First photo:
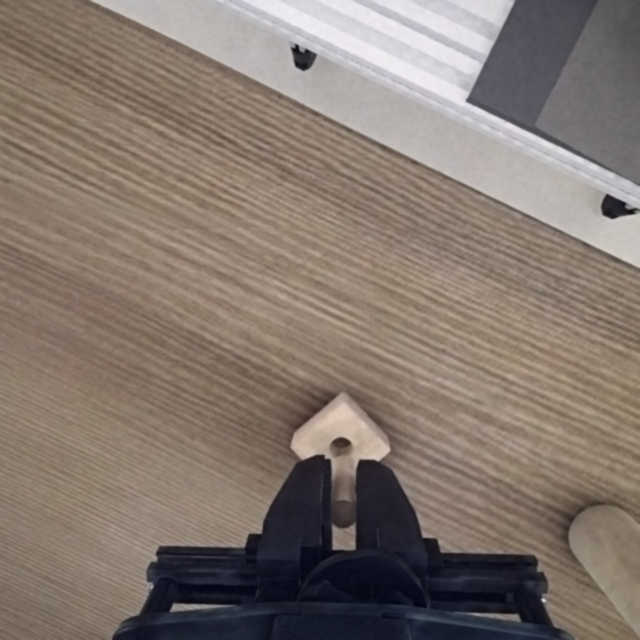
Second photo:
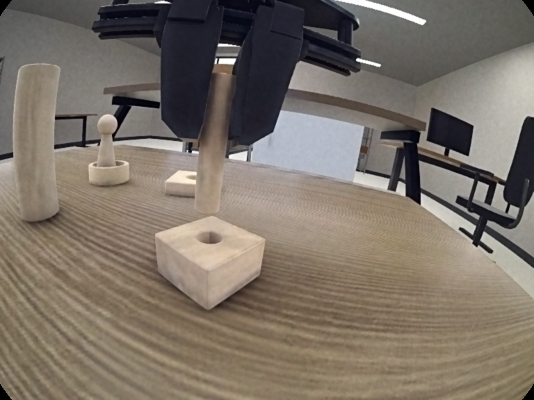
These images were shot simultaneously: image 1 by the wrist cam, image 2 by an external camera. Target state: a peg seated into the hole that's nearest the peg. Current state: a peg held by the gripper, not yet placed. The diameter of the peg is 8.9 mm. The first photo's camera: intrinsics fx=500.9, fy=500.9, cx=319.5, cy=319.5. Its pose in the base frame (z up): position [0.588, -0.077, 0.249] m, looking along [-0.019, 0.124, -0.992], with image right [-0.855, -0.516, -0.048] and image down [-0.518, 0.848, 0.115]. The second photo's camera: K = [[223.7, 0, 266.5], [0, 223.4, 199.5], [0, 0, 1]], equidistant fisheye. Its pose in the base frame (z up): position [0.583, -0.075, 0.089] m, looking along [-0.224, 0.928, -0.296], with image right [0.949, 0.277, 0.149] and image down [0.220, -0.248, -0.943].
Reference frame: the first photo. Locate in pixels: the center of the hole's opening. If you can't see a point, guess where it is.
(341, 449)
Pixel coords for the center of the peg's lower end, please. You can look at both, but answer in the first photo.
(344, 465)
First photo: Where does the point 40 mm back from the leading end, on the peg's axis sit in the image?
(343, 506)
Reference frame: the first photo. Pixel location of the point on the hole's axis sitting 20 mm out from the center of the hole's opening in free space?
(340, 469)
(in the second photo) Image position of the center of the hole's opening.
(209, 236)
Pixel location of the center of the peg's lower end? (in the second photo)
(206, 209)
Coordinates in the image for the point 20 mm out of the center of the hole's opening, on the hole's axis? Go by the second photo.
(213, 182)
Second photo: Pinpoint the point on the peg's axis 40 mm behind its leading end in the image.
(220, 94)
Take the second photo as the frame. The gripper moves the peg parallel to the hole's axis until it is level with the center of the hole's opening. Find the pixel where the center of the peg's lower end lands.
(205, 232)
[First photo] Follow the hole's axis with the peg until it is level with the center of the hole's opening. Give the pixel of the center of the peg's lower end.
(344, 456)
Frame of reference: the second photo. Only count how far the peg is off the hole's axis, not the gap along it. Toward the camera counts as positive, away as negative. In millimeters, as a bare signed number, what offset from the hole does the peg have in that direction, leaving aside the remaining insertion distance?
-3.1
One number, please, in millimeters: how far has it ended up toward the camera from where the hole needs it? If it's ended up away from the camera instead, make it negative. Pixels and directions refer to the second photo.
-3.1 mm
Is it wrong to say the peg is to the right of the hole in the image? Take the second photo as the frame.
Yes
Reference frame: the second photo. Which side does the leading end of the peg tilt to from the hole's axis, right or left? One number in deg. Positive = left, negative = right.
1
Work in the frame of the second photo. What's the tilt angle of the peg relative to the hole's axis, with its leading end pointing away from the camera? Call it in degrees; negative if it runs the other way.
5
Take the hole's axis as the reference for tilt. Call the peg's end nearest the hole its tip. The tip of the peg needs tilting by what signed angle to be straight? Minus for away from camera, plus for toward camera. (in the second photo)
+5°
